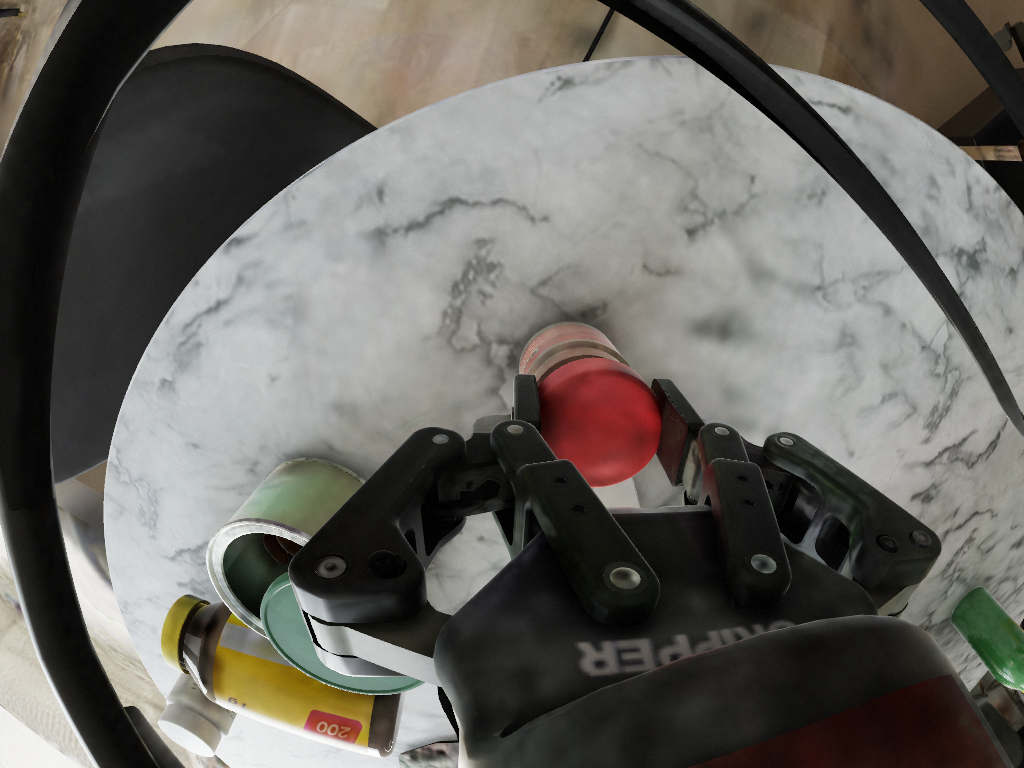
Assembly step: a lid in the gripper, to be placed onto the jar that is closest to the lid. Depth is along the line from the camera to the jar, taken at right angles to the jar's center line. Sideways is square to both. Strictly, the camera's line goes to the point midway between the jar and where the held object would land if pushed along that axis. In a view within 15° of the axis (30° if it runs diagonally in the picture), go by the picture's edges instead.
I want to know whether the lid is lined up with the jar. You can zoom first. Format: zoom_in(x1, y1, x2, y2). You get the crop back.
zoom_in(490, 300, 710, 520)
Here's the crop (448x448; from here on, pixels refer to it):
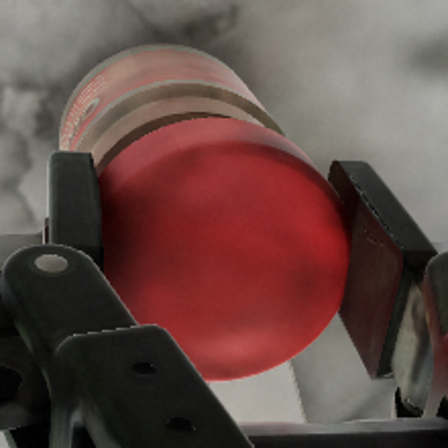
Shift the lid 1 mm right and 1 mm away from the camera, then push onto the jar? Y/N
No. That move goes the wrong way. Tilt the lid's back end 4 degrees toward the camera, pivoting on its leading end. Move the lid 1 mm left and 1 mm away from the camera. Then slide it straight on.
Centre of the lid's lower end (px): [208, 239]
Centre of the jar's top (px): [195, 220]
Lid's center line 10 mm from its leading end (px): [219, 267]
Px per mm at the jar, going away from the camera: 5.1
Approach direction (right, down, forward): [0.02, -0.33, 0.94]
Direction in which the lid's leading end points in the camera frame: [-0.03, -0.39, 0.92]
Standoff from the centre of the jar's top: 10 mm
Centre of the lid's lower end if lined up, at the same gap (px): [203, 243]
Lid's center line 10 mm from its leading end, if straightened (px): [216, 264]
